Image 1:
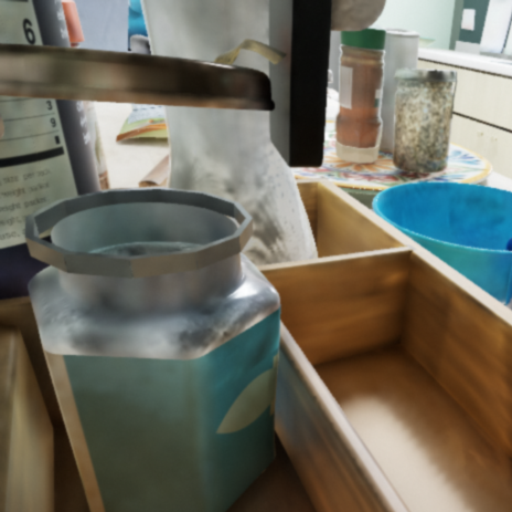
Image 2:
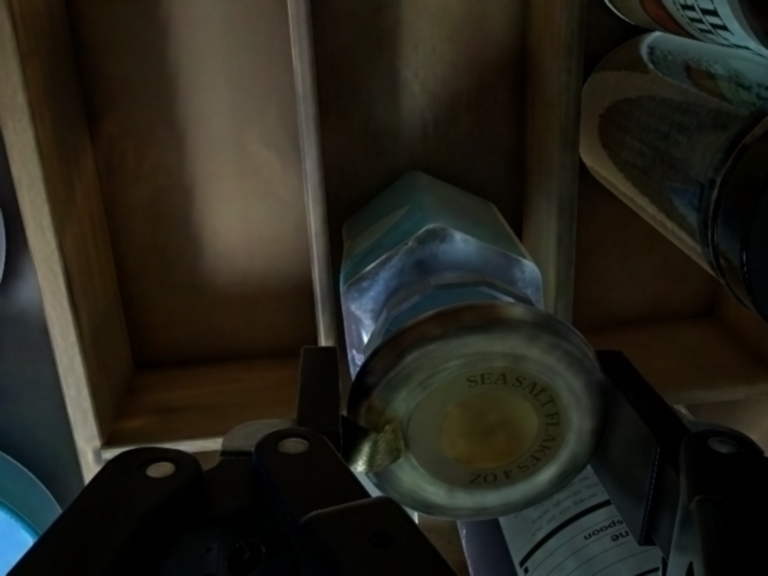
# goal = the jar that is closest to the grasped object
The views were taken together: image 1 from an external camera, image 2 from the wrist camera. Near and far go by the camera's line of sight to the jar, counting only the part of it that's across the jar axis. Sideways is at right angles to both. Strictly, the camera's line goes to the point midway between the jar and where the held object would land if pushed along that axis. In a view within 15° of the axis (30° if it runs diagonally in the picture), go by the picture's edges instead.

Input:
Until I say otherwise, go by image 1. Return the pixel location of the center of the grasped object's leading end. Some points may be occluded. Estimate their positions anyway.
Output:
(138, 102)
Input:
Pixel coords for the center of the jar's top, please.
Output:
(146, 217)
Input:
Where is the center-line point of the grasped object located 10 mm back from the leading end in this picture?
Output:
(129, 43)
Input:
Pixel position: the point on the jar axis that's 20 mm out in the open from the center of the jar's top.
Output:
(130, 121)
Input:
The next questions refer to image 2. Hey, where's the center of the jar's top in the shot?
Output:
(461, 371)
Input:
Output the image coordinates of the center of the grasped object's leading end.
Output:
(475, 408)
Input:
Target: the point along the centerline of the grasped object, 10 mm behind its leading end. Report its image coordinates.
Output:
(484, 443)
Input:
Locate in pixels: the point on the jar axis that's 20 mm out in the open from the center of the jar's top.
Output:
(478, 418)
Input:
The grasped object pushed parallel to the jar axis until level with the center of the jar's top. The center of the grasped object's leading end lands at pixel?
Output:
(454, 351)
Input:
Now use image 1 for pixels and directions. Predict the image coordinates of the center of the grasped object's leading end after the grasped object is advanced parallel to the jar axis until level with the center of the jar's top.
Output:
(157, 225)
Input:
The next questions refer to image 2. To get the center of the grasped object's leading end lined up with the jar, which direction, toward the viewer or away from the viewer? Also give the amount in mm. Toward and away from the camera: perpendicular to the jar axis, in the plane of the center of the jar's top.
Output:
5.3 mm away
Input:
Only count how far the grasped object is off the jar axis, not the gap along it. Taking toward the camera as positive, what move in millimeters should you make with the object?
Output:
-5.3 mm
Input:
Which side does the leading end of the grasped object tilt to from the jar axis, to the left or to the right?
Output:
right
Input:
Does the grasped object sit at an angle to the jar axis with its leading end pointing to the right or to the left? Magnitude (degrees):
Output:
4° right
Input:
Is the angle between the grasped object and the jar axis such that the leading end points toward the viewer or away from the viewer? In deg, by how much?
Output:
8° toward
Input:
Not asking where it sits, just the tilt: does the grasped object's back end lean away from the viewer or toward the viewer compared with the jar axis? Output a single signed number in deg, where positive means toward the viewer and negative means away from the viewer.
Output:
-8
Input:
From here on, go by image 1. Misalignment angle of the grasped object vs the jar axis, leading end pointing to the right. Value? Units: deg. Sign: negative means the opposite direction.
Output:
-1
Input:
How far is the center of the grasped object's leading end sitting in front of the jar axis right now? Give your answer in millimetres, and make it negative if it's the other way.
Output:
5.0
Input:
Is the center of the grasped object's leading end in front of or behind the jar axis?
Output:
in front
